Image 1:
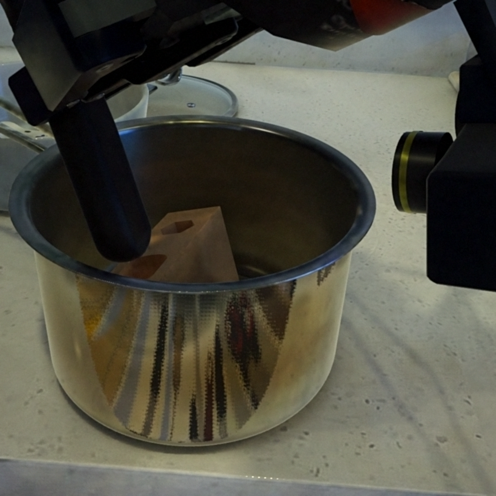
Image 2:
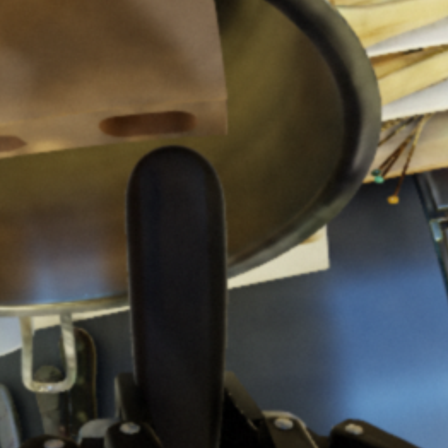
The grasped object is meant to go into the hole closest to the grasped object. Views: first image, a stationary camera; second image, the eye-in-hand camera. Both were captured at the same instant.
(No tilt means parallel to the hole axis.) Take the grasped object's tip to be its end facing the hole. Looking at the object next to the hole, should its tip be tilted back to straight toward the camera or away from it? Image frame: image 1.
Its tip should be tilted back away from the camera.
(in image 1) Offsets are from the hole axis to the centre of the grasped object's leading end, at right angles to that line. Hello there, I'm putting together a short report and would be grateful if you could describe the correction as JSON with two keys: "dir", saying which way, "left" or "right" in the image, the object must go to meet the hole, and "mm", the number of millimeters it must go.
{"dir": "right", "mm": 2.2}
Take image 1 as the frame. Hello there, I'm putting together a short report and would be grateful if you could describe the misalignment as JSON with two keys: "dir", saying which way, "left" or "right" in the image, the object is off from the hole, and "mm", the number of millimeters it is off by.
{"dir": "left", "mm": 2.2}
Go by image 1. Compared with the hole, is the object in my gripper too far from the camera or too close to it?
It's too close to the camera.
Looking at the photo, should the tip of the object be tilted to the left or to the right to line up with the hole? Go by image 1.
To the left.
